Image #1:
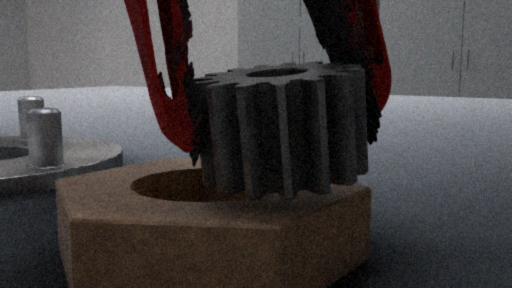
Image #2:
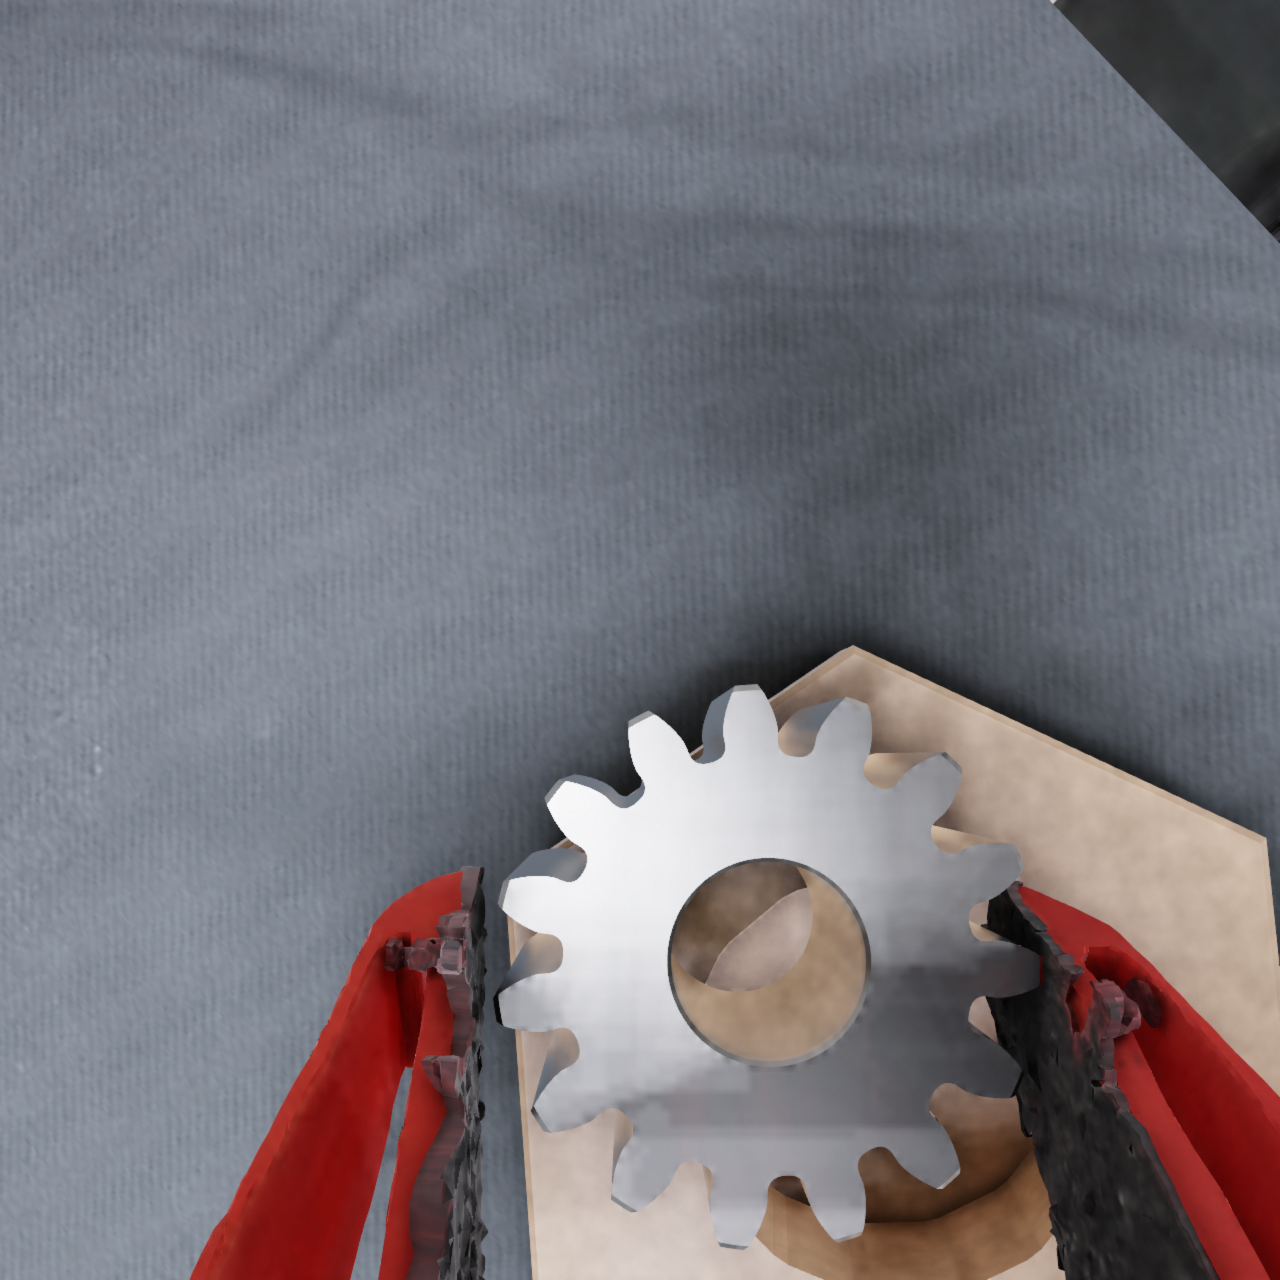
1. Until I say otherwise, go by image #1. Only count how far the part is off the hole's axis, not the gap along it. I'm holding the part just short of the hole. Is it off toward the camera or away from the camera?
It's off toward the camera.
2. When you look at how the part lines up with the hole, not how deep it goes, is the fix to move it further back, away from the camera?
Yes
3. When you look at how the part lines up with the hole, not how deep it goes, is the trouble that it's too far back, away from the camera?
No
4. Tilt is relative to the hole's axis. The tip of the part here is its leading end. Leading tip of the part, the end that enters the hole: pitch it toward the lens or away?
Toward the lens
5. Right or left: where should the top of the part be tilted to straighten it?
right
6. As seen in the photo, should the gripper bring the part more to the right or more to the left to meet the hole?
It should bring it more to the left.
